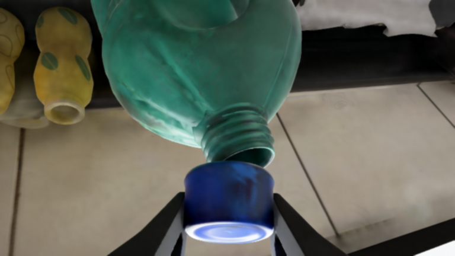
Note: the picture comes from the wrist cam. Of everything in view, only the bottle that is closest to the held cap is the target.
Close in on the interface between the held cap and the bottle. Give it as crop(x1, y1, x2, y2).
crop(120, 76, 300, 256)
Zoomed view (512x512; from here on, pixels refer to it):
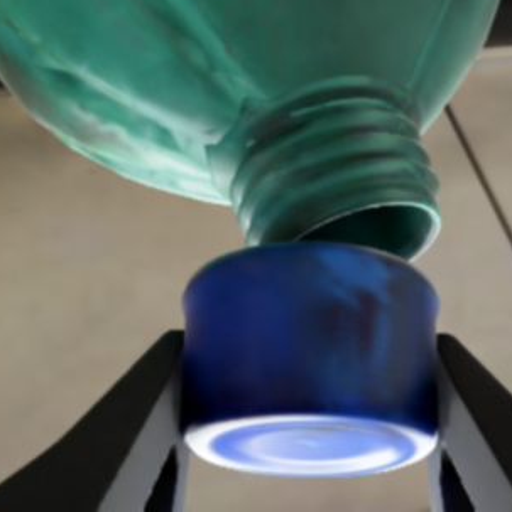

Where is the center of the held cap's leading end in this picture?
[310, 297]

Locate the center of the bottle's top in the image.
[356, 251]

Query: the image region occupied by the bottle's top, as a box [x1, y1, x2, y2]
[267, 199, 443, 296]

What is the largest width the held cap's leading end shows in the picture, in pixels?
255 px

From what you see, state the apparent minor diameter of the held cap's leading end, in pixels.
103 px

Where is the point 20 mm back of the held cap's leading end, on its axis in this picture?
[308, 448]

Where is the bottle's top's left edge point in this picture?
[268, 282]

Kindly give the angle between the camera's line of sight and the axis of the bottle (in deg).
66°

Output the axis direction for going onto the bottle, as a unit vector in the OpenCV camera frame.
[-0.29, -0.80, 0.53]

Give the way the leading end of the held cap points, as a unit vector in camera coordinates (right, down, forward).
[0.02, -0.83, 0.56]

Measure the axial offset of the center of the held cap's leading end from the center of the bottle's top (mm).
6.8 mm

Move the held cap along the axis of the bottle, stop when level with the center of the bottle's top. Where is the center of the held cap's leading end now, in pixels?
[296, 255]

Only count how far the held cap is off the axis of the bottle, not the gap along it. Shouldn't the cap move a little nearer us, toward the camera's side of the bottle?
No

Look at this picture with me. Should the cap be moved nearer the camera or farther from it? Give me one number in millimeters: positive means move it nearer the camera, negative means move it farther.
-5.5 mm

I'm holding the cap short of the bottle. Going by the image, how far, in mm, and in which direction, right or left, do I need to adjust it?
8.3 mm, right

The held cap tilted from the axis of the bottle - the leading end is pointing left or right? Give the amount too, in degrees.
Right, 17°

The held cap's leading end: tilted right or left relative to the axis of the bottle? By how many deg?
Right, 17°

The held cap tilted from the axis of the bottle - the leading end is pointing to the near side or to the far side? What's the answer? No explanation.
Far side

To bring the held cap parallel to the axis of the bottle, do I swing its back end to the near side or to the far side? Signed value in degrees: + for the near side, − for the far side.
-3
